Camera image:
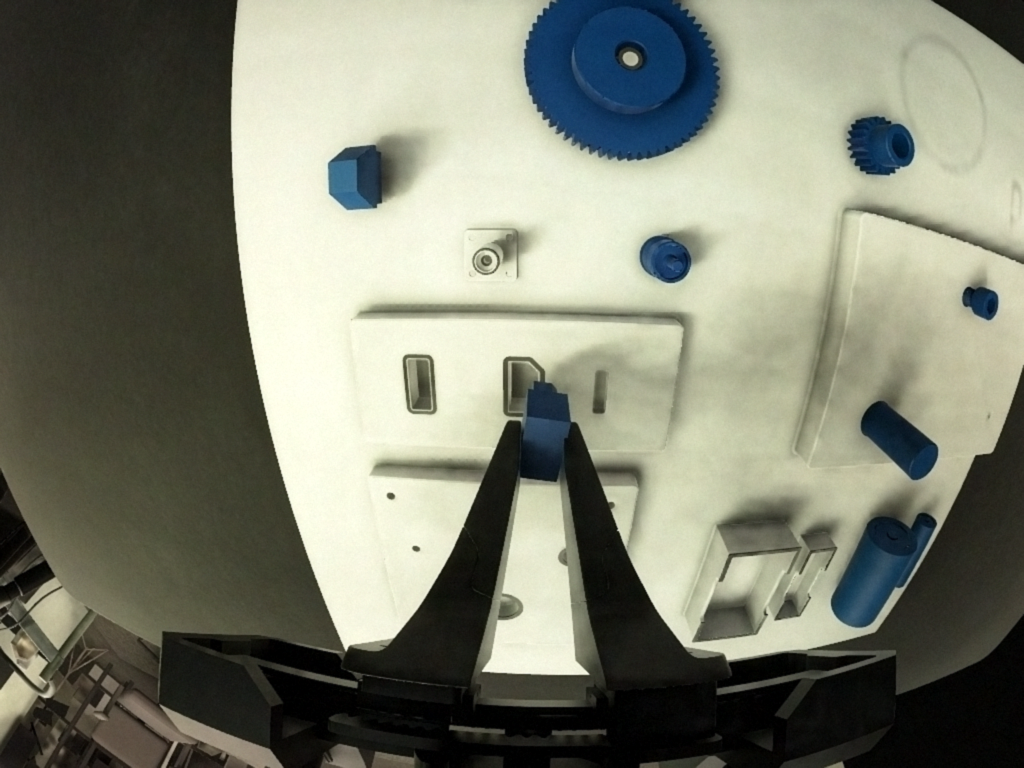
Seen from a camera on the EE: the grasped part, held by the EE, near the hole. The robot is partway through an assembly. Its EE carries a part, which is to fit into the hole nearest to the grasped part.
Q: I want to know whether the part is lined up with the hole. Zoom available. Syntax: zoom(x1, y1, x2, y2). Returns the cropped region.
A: zoom(470, 330, 600, 460)
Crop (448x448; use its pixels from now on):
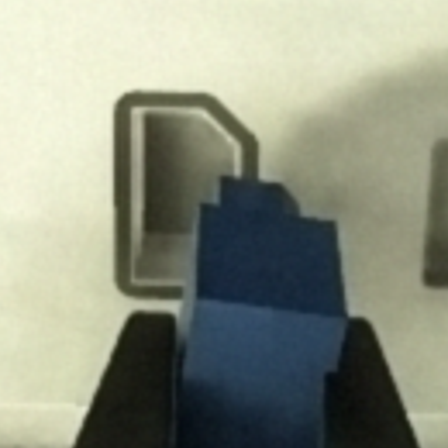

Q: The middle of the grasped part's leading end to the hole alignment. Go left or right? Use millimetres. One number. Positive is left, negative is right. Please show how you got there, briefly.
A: Leading end at (246, 257), hole at (185, 199)
Gap along the axis ≈ 10.2 mm
Pushed straight in, it lands at (246, 213)
Its miss has a component of 61.4 px right
Scale that way ≈ 9.88 px/mm
Offset = 61.4 / 9.88 = 6.2 mm
Answer: 6.2

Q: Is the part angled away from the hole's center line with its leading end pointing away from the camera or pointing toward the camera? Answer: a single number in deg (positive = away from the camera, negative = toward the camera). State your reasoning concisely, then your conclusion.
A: If it were straight, the part would be seen about 26° from end-on
It's seen about 30° from end-on
Its rear end leans 30 - 26 = 4° away from the camera, so its leading end points toward the camera
Answer: -4

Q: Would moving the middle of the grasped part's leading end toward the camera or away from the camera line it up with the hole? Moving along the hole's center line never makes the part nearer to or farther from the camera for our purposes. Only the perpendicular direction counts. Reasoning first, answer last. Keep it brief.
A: Leading end at (246, 257), hole at (185, 199)
Gap along the axis ≈ 10.2 mm
Pushed straight in, it lands at (246, 213)
Its miss has a component of 11.8 px away from the camera
Scale that way ≈ 9.03 px/mm
Offset = 11.8 / 9.03 = 1.3 mm
Answer: toward

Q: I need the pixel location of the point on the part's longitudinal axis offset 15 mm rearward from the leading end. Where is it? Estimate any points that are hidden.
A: (248, 342)

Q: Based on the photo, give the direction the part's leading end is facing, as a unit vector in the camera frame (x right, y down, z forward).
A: [0.05, -0.46, 0.89]

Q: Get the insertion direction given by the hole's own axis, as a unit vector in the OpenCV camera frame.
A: [0.06, -0.40, 0.92]

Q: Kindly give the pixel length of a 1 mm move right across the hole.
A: 9.9

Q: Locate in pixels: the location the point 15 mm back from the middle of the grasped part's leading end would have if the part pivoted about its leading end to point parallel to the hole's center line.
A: (247, 332)
